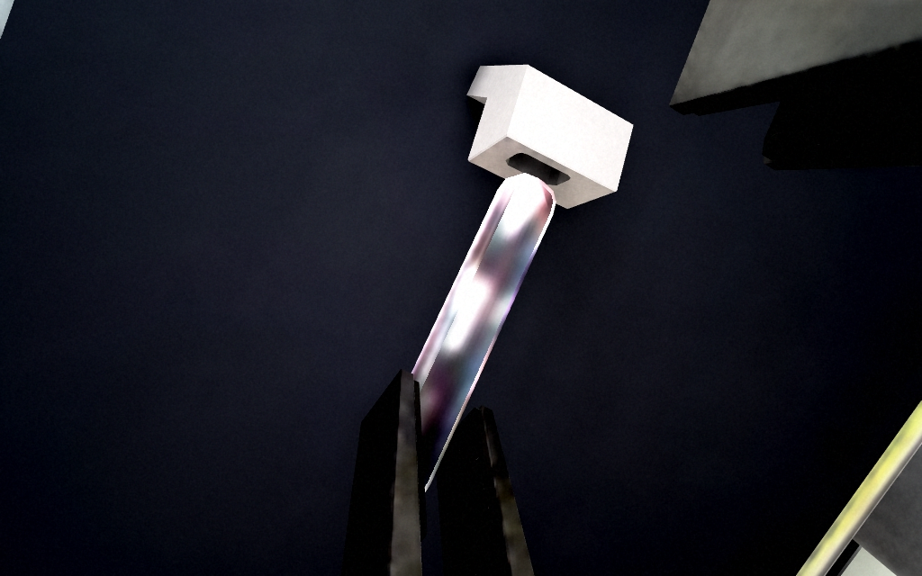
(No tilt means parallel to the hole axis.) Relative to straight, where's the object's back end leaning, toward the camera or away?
It's leaning away from the camera.

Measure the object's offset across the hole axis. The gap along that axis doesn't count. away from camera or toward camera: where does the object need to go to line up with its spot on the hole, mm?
away from camera, 13.4 mm

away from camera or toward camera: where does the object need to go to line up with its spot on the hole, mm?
away from camera, 13.4 mm

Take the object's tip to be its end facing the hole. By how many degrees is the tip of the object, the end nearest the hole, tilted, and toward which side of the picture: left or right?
9° to the right
